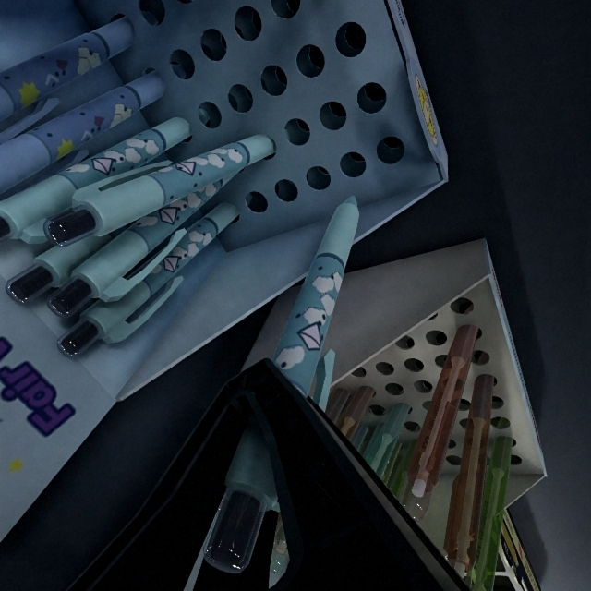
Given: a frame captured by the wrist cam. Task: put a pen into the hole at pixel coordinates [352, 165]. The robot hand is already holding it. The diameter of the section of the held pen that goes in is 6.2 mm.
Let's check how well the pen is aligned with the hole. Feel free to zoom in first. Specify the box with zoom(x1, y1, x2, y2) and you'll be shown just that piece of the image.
zoom(310, 120, 430, 240)
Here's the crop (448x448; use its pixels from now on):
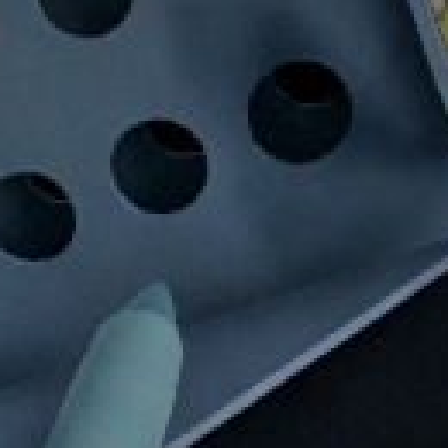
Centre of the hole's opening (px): x=158, y=168
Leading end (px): x=159, y=291
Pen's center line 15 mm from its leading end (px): x=136, y=356
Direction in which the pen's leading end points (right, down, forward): [0.26, -0.61, 0.75]
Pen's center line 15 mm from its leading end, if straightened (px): x=136, y=352
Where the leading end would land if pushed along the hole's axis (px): x=182, y=227
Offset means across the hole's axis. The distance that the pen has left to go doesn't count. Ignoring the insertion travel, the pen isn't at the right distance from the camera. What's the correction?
Bring it closer to the camera.
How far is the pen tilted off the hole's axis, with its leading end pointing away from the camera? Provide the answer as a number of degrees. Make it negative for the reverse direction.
-1
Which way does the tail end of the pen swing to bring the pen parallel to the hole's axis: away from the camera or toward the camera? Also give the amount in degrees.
1° toward
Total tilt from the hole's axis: 1°
